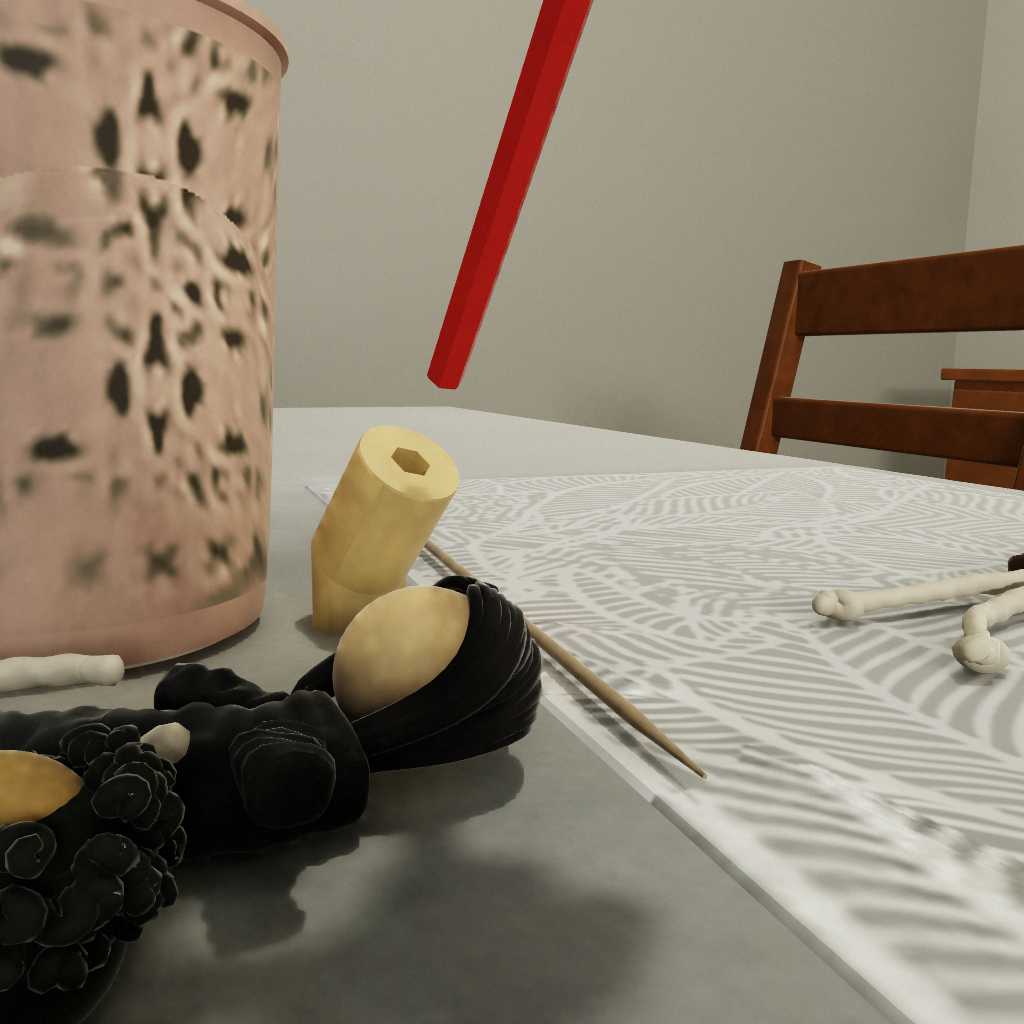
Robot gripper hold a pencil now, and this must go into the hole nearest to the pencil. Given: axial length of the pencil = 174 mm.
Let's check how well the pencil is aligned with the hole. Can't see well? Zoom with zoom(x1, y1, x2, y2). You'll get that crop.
zoom(230, 220, 530, 520)
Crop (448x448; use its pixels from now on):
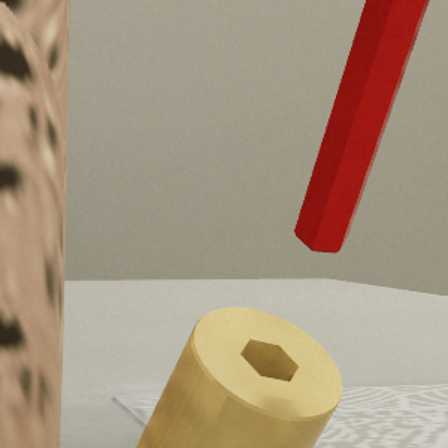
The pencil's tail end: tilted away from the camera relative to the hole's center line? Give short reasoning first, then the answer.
If it were straight, the pencil would be seen about 61° from end-on
It's seen about 55° from end-on
Its tail end leans 61 - 55 = 6° towards the camera, so its leading end points away from the camera
So: No
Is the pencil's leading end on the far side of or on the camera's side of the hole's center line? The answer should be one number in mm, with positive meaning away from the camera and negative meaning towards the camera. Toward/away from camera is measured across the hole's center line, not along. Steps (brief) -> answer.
Leading end at (319, 238), hole at (269, 360)
Gap along the axis ≈ 19.6 mm
Pushed straight in, it lands at (261, 348)
Its miss has a component of 6.8 px away from the camera
Scale that way ≈ 4.06 px/mm
Offset = 6.8 / 4.06 = 1.7 mm
So: +1.7
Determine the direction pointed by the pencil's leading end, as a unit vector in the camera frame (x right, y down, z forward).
[-0.31, 0.68, 0.66]
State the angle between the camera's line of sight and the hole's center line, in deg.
56
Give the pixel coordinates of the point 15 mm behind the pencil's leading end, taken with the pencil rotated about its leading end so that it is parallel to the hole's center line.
(369, 144)
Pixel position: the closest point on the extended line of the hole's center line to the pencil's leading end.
(328, 250)
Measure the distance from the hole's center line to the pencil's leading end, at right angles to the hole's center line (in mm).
2.4
